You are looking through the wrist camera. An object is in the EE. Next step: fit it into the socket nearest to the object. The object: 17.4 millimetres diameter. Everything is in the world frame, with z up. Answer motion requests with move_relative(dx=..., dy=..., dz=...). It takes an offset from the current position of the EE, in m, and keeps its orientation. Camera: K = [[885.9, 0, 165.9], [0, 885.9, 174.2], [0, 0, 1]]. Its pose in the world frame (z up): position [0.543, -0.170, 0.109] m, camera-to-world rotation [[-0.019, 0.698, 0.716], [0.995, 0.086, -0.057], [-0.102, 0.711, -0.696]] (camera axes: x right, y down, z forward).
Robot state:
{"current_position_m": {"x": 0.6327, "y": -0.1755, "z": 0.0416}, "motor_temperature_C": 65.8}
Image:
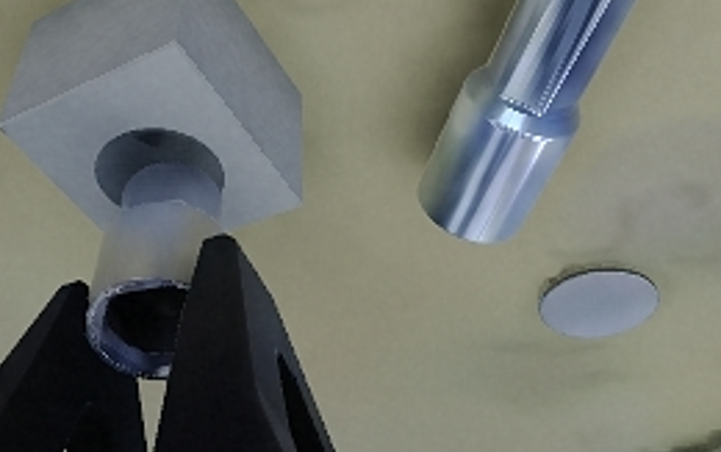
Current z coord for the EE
0.0416

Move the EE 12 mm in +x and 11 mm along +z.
move_relative(dx=0.0120, dy=0.0000, dz=0.0110)

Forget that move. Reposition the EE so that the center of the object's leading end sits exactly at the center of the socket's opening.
move_relative(dx=-0.0037, dy=-0.0021, dz=-0.0014)

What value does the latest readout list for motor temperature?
65.8 C
